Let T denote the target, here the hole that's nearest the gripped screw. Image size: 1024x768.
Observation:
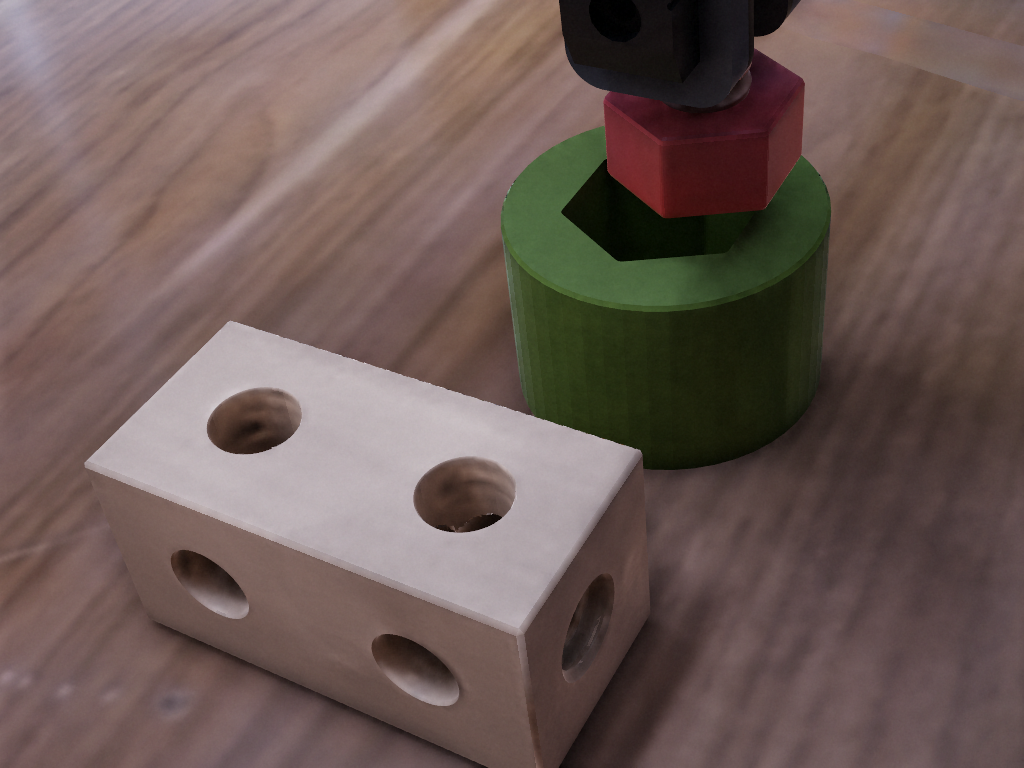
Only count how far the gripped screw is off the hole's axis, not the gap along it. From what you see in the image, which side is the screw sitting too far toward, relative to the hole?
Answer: The right
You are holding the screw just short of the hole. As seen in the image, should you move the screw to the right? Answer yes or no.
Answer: No
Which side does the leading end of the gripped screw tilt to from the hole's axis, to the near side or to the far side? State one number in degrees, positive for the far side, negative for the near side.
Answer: 1
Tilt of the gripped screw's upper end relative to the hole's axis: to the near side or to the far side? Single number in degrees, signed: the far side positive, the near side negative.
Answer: -1
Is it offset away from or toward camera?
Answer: Toward
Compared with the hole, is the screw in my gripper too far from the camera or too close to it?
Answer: It's too close to the camera.
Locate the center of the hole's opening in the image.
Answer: (663, 203)
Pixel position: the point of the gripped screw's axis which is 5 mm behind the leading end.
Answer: (704, 135)
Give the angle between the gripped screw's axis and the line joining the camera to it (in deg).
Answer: 55°
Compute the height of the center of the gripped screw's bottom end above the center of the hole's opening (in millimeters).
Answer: 7.8 mm
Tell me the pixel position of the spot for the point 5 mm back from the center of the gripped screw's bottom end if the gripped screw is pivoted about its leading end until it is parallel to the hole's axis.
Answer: (704, 134)
